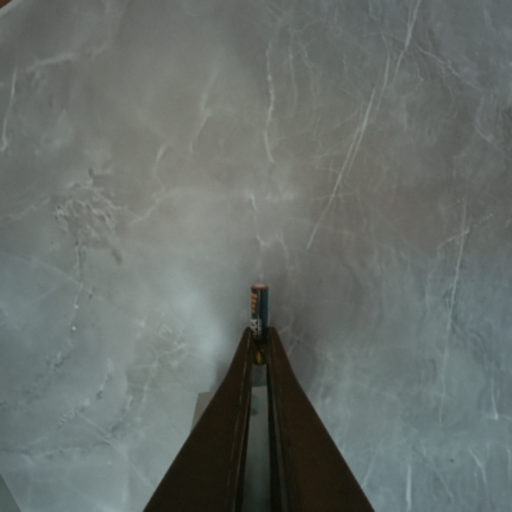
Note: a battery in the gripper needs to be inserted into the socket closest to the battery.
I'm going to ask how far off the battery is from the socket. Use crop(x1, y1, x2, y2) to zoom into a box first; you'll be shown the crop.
crop(170, 300, 340, 470)
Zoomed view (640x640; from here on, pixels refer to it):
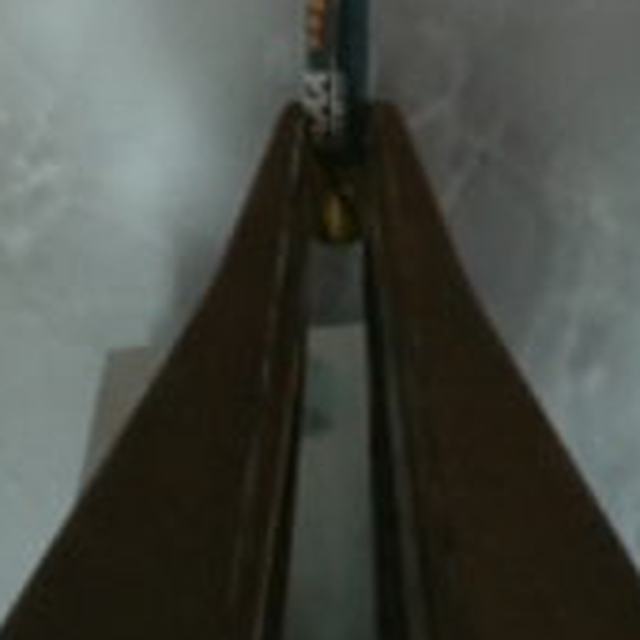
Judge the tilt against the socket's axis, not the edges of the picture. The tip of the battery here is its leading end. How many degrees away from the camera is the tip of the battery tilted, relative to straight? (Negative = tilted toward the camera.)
-9.4°
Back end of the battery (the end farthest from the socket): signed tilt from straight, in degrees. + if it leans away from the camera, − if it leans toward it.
9.4°
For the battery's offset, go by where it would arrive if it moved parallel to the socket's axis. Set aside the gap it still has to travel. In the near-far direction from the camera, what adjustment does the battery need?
Move it nearer the camera.
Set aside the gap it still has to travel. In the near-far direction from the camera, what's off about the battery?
It's too far from the camera.
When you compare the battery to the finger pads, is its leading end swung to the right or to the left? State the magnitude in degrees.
0.1° right
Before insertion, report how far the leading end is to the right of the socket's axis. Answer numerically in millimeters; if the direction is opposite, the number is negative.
4.4
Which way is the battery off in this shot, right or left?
It's off to the right.
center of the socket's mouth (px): [305, 392]
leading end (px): [337, 229]
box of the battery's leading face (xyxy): [304, 204, 370, 256]
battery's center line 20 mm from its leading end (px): [337, 105]
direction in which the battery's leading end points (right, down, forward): [0.00, 0.99, 0.13]
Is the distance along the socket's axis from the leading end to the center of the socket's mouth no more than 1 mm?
no
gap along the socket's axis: 27.0 mm
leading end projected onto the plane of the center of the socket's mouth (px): [334, 355]
